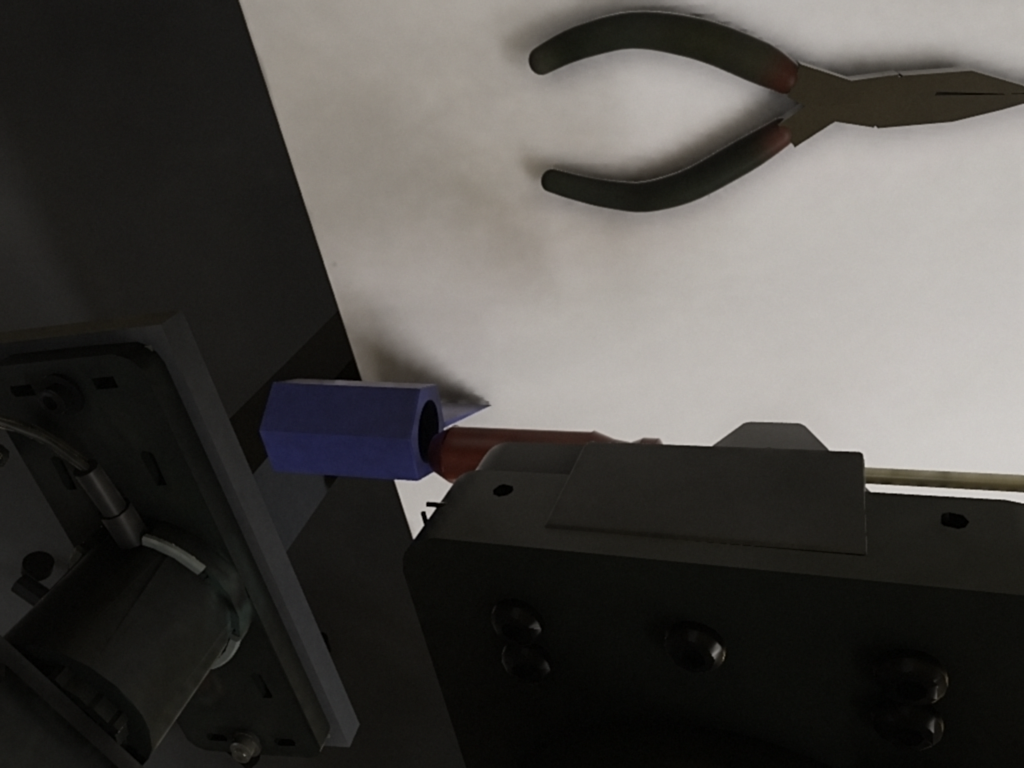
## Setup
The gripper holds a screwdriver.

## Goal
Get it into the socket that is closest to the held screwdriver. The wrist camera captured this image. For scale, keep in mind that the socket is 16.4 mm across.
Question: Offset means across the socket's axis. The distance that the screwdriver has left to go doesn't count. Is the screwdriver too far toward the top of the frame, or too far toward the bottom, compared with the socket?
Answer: Too far toward the bottom
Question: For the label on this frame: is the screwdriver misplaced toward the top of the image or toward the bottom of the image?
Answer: Bottom
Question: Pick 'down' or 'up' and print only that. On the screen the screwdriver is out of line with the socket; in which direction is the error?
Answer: down
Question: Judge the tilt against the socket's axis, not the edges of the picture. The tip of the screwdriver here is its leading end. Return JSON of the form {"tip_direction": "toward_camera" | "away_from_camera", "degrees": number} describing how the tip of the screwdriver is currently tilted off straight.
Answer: {"tip_direction": "away_from_camera", "degrees": 11}
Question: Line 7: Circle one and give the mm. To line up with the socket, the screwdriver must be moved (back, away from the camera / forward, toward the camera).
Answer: Forward, toward the camera, 3 mm
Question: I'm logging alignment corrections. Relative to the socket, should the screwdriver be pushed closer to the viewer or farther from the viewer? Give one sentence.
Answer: It should be pushed closer to the viewer.
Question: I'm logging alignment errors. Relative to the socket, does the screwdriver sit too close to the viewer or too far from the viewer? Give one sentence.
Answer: It sits too far from the viewer.
